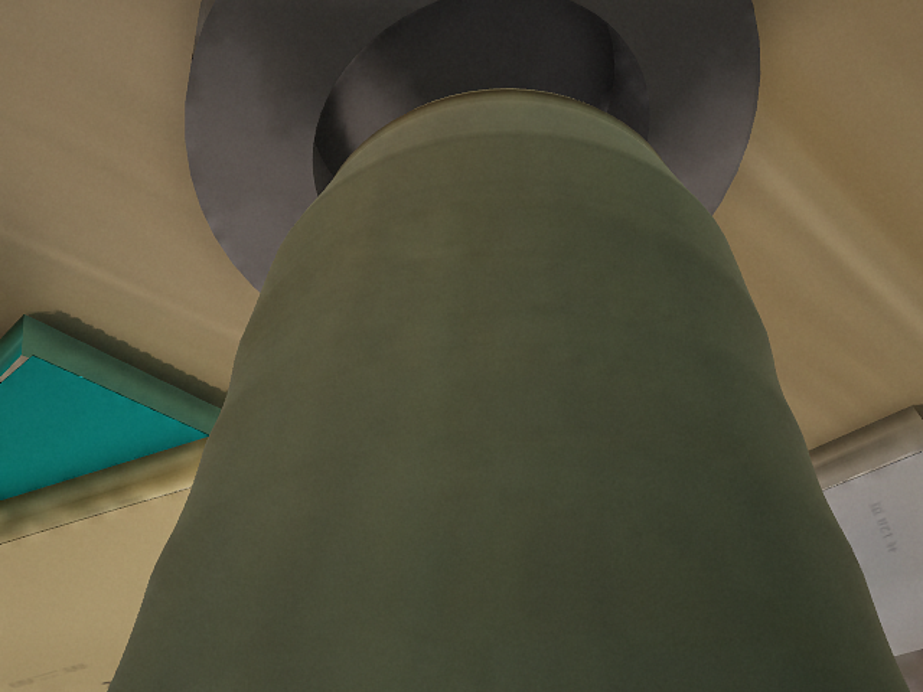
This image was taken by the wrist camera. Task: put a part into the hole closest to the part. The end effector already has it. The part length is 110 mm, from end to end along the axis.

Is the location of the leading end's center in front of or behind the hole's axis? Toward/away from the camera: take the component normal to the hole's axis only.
In front
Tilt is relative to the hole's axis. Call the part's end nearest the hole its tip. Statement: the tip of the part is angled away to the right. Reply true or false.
true
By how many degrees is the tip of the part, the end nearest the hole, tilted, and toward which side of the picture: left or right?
11° to the right
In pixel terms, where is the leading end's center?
(497, 241)
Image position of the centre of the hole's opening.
(484, 158)
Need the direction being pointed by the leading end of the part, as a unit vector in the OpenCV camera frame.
[0.03, -0.71, 0.71]
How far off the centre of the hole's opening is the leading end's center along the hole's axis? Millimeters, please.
39.4 mm
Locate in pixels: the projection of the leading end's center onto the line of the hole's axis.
(523, 269)
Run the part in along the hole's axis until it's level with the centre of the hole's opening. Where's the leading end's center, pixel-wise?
(460, 130)
